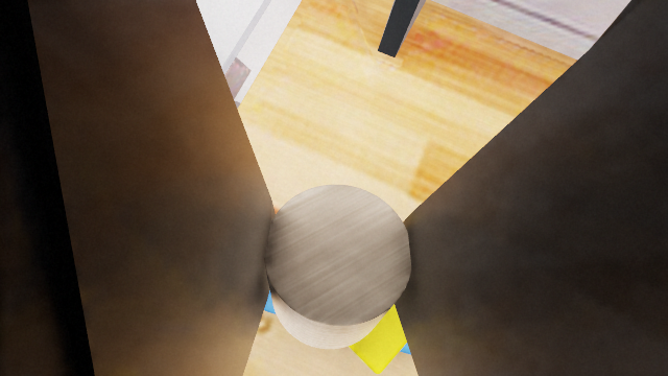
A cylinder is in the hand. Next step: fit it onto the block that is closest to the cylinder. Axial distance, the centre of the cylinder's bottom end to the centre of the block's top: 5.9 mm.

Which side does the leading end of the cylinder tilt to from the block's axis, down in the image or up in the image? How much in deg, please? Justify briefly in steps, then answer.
Leading end at x=329, y=288
20 mm back along its center line: x=335, y=262
If it were straight, that would be at x=331, y=281
The difference has a component of 19.1 px up in the image
At about 4.59 px/mm, that's 19.1 / 4.59 = 4.2 mm
Its tail end leans asin(4.2 / 20) = 12° that way, so its leading end points down in the image
=> down, 12°
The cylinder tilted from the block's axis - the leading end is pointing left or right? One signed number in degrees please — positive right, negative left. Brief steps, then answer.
Leading end at x=329, y=288
20 mm back along its center line: x=335, y=262
If it were straight, that would be at x=331, y=281
The difference has a component of 3.7 px right
At about 4.51 px/mm, that's 3.7 / 4.51 = 0.8 mm
Its tail end leans asin(0.8 / 20) = 2° that way, so its leading end points left
=> -2
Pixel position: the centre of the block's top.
x=372, y=289
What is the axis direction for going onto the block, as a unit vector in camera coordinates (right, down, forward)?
[-0.04, 0.32, 0.95]
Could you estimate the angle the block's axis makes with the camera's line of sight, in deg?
9°
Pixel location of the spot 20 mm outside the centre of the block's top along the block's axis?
x=384, y=283
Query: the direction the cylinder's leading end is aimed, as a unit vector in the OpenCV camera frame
[-0.08, 0.51, 0.86]
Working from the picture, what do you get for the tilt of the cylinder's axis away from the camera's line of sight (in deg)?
17°
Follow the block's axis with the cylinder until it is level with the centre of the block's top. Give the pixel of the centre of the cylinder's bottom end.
x=328, y=289
